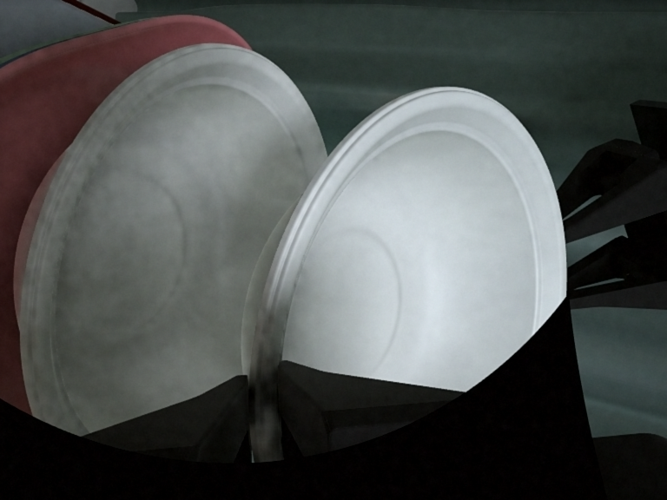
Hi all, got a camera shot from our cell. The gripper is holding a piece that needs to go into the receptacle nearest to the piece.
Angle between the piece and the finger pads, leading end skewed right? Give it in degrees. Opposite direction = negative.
-37.2
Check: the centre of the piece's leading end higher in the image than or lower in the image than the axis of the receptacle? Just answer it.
lower
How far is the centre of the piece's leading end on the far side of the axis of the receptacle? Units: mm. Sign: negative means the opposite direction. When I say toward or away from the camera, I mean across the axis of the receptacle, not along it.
27
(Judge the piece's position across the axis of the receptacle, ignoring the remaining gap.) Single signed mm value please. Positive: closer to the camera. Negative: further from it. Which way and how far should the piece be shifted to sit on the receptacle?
27
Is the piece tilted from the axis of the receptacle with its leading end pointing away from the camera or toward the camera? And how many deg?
away, 18.6 deg
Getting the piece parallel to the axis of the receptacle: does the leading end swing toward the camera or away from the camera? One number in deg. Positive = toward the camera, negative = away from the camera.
18.6
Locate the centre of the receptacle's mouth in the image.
(232, 279)
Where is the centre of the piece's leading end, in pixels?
(343, 310)
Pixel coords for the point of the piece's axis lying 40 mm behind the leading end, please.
(444, 336)
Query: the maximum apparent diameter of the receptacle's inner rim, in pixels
436 px
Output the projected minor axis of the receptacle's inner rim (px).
263 px
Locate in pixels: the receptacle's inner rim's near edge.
(63, 239)
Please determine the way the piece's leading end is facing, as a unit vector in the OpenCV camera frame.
[-0.70, -0.12, 0.70]
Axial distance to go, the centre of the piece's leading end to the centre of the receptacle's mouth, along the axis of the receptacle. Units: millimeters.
27 mm
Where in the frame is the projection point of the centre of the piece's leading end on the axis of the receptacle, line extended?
(307, 297)
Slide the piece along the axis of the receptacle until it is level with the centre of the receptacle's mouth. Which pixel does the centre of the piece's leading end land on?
(275, 293)
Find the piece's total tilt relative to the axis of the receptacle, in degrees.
18.6 deg
